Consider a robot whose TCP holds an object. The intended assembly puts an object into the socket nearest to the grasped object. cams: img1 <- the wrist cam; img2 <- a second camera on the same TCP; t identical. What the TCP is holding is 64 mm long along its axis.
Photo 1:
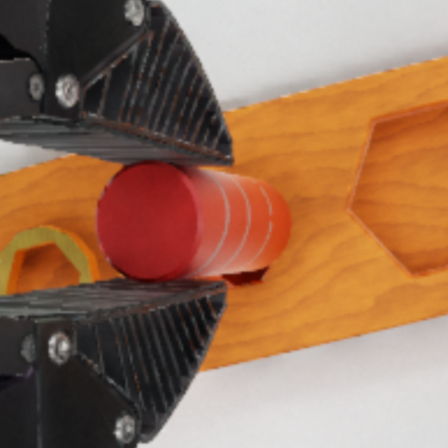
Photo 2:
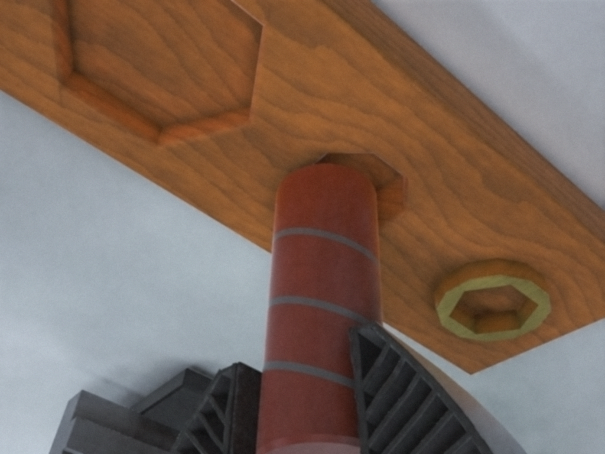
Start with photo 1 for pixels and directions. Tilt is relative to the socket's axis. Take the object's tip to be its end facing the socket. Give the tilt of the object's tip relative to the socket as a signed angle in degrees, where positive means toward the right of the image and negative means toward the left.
+5°
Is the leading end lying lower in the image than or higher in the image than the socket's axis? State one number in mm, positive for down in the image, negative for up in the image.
-3.5
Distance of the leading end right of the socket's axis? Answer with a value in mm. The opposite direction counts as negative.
5.7
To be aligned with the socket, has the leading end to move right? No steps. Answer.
No
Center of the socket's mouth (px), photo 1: [230, 237]
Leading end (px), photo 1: [248, 224]
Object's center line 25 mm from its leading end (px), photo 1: [215, 223]
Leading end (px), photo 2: [326, 195]
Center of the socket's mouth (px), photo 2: [351, 195]
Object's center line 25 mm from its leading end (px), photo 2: [325, 282]
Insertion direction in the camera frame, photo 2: [0.09, -0.73, 0.68]
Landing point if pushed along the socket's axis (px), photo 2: [327, 186]
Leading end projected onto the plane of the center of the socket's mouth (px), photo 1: [251, 224]
